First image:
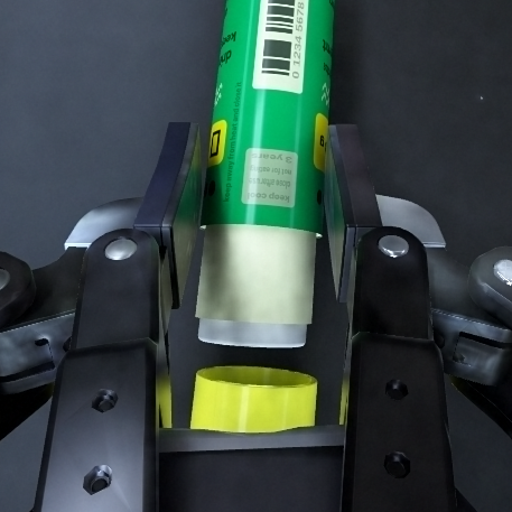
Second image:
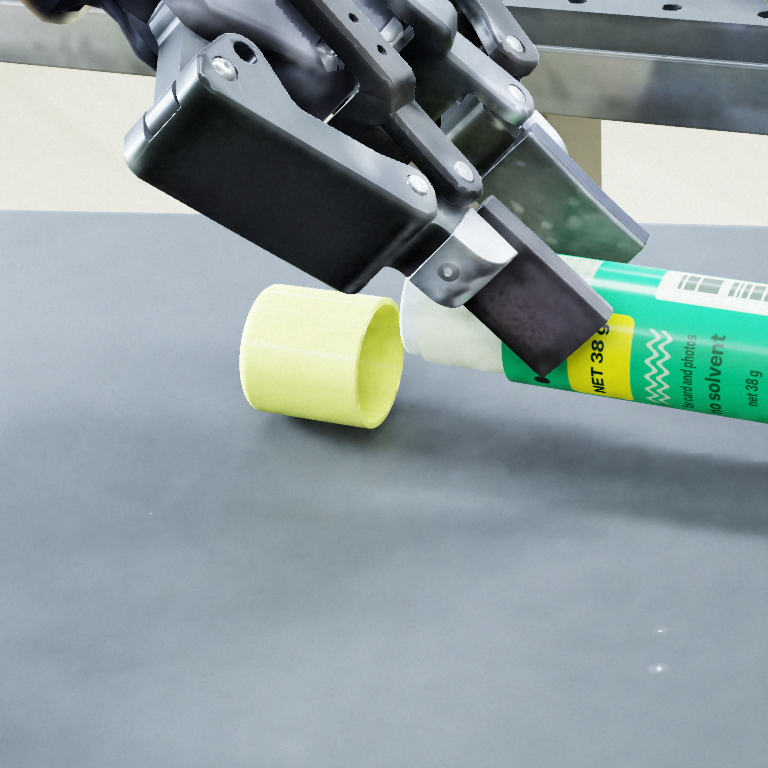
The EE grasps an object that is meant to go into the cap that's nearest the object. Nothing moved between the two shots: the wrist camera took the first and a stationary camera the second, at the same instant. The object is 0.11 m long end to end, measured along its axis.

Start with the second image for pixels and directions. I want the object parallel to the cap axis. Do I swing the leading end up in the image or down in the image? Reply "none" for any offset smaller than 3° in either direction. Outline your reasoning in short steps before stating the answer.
Leading end at (417, 299)
50 mm back along its center line: (630, 332)
If it were straight, that would be at (629, 327)
The difference has a component of 4.6 px down in the image
At about 4.54 px/mm, that's 4.6 / 4.54 = 1.0 mm
Its back end leans asin(1.0 / 50) = 1° that way, so its leading end points up in the image
Answer: none

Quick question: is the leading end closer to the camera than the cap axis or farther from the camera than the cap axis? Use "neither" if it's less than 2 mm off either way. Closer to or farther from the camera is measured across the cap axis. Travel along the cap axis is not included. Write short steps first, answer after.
The second image: leading end at (417, 299), cap at (380, 363)
The first image: leading end at (251, 342), cap at (257, 375)
Let g be the gap along the axis, d the offset away from the second image's camera, and s the offset downward in the second image
s ≈ -15.6 mm
In the second image it looks 6.4 mm out along the axis: 0.93 g + 0.35 d + 0.01 s = 6.4
In the first image it looks -2.0 mm across the axis (right is positive): -0.87 d + 0.49 s = -2.0
Solving: g = 9.5 mm, d = -6.5 mm
Answer: Closer

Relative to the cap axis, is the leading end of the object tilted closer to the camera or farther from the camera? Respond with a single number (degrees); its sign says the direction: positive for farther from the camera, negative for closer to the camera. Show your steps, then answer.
If it were straight, the object would be seen about 70° from end-on
It's seen about 71° from end-on
Its back end leans 71 - 70 = 1° farther from the camera, so its leading end points closer to the camera
Answer: -1
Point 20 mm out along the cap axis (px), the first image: (265, 293)
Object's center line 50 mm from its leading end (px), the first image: (269, 135)
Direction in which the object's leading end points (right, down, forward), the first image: [-0.06, 0.95, -0.31]
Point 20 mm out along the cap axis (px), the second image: (461, 375)
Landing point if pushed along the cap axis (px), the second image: (379, 294)
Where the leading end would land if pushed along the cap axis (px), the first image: (247, 387)

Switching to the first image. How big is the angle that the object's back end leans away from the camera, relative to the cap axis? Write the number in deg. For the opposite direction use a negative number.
+2

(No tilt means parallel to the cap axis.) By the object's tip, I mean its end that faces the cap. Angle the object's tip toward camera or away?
away
